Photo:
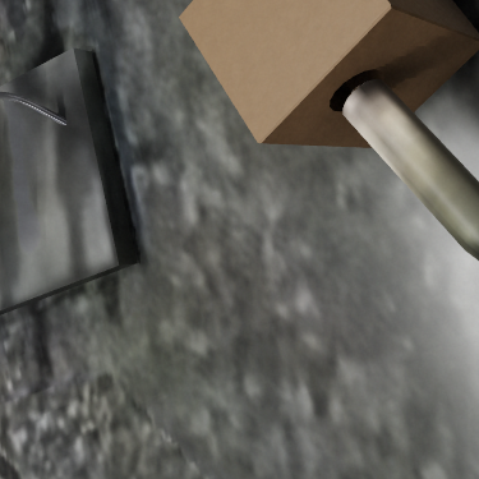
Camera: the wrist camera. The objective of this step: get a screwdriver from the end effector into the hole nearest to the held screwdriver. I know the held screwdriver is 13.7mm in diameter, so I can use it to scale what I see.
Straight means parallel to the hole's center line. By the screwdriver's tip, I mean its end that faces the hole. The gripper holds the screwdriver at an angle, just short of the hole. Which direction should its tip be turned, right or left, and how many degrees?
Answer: Right, 7 degrees
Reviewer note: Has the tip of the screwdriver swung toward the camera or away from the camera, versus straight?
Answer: The tip has swung 3° away from the camera.
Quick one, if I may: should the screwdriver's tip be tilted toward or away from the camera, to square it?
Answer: Toward
